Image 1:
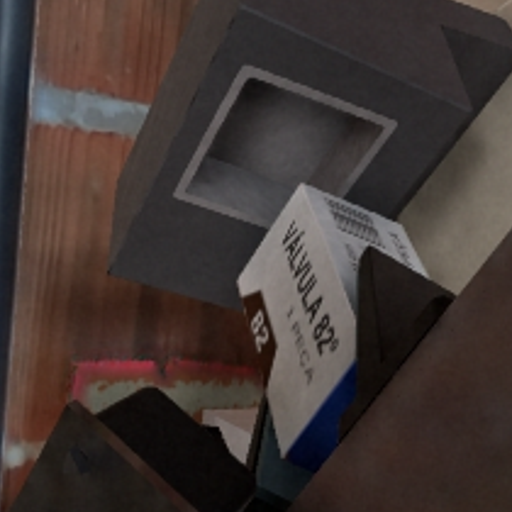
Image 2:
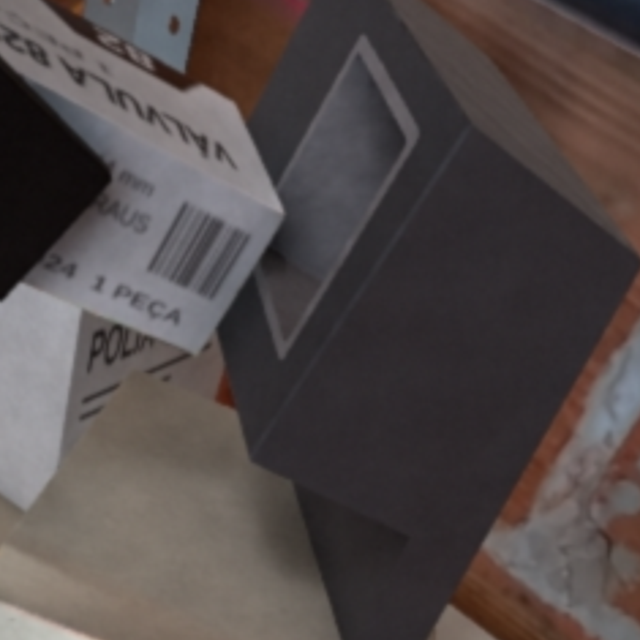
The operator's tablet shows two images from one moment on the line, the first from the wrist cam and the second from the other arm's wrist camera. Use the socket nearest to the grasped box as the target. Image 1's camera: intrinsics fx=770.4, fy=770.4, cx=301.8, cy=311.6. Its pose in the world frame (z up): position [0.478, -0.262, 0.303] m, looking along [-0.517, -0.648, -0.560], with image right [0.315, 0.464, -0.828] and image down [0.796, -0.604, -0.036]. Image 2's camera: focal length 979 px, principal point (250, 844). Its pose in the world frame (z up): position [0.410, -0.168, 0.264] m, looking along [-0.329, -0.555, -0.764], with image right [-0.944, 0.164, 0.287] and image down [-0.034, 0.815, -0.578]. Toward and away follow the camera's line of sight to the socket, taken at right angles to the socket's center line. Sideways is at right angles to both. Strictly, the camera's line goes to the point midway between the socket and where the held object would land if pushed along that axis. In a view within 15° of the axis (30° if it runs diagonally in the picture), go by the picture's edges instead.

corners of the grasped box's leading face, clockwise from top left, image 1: (302, 176), (403, 225), (333, 319), (235, 280)
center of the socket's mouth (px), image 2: (321, 198)
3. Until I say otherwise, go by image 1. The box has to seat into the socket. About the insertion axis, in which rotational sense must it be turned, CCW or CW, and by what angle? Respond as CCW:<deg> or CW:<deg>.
CCW:5
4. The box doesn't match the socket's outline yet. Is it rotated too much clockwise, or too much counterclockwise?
It's rotated too much clockwise.
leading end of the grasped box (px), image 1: (319, 252)
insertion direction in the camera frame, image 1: [-0.08, -0.76, 0.65]
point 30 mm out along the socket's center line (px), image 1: (290, 239)
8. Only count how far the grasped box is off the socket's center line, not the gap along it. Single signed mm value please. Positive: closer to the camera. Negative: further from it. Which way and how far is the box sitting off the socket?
-28.1
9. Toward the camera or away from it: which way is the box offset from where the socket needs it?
Away
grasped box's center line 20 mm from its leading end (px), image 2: (138, 193)
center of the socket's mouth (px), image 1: (282, 160)
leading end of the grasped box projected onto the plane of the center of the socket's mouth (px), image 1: (316, 233)
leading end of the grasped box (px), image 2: (216, 233)
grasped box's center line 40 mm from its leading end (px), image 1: (350, 339)
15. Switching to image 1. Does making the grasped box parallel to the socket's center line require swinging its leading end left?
no
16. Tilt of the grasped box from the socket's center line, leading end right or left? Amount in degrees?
left, 7 degrees
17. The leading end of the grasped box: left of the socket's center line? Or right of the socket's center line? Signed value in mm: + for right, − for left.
6.9
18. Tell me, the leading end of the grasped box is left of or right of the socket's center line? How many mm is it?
right, 6.9 mm
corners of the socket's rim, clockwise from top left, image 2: (358, 50), (411, 143), (285, 343), (251, 240)
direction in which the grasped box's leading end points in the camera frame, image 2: [0.76, 0.00, 0.64]
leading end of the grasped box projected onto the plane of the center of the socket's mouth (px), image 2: (247, 252)
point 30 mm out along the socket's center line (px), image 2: (186, 109)
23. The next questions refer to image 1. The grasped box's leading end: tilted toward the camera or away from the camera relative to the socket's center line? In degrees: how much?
away, 12 degrees
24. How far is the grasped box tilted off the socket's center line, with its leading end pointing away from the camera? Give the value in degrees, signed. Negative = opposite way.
12
